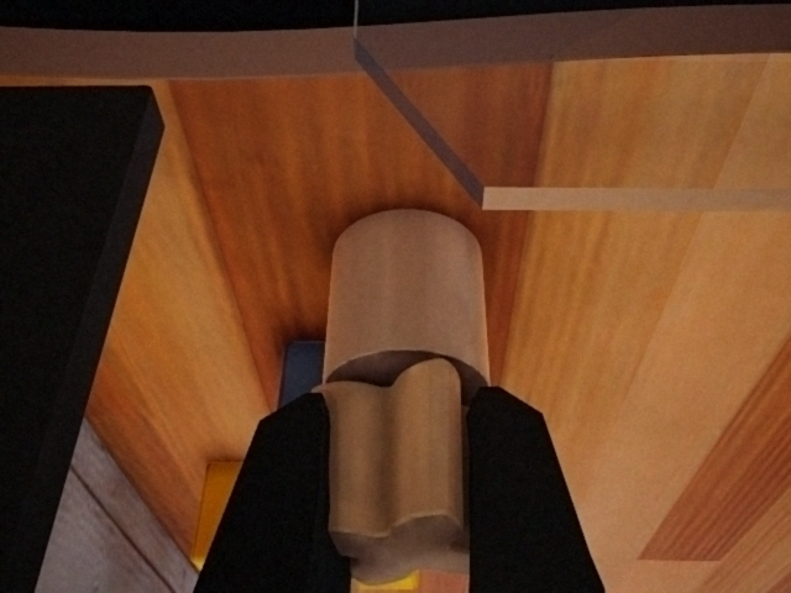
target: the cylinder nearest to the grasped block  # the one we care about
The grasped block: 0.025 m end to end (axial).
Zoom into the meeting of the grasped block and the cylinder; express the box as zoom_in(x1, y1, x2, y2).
zoom_in(190, 223, 560, 593)
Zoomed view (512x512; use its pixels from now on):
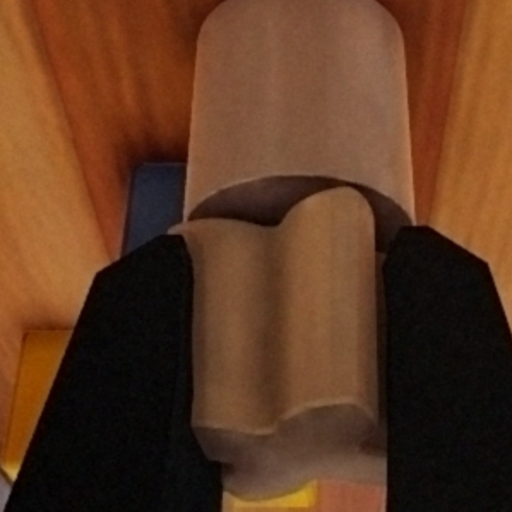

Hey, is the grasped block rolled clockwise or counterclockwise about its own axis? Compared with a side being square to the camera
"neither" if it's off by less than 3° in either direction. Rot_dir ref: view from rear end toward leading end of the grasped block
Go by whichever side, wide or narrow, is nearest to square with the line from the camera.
counterclockwise

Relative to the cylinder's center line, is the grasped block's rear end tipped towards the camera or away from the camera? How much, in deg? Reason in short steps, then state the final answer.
If it were straight, the grasped block would be seen about 61° from end-on
It's seen about 60° from end-on
Its rear end leans 61 - 60 = 1° towards the camera, so its leading end points away from the camera
Answer: 1° towards

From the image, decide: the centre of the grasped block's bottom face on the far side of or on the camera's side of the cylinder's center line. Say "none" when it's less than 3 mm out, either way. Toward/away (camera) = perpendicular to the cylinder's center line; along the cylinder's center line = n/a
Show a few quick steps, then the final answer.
Leading end at (298, 253), cylinder at (298, 238)
Gap along the axis ≈ 2.5 mm
Pushed straight on, it lands at (298, 235)
Its miss has a component of 3.1 px towards the camera
Scale that way ≈ 4.01 px/mm
Offset = 3.1 / 4.01 = 0.8 mm
Answer: none
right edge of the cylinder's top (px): (416, 240)
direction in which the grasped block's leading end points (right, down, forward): [0.03, -0.79, 0.61]
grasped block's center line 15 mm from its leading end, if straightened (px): (296, 370)
